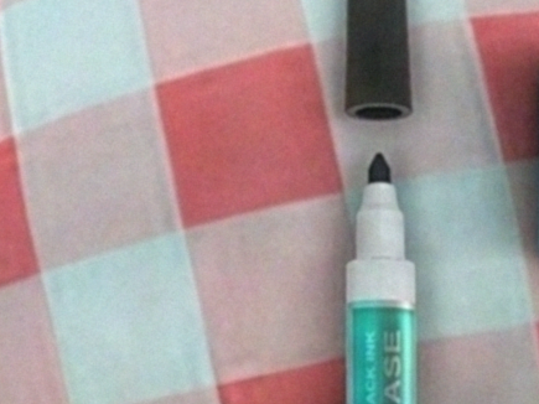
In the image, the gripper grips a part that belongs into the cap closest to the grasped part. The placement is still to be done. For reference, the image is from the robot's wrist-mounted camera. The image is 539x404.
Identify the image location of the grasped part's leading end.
(379, 153)
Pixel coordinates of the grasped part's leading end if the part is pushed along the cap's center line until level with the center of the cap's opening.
(378, 107)
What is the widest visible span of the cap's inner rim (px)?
47 px
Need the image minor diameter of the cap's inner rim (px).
12 px
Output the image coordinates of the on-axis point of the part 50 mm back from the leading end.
(381, 369)
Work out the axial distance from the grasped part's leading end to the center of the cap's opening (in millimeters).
11.3 mm
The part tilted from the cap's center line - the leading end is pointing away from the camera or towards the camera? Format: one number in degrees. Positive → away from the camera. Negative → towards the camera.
7
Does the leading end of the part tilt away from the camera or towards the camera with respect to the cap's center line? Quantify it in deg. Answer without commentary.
away, 7 deg
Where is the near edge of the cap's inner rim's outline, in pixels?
(378, 106)
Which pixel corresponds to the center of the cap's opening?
(378, 112)
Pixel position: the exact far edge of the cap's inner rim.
(378, 118)
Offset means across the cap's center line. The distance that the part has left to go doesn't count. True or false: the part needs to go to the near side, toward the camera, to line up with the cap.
False
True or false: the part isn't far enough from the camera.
True
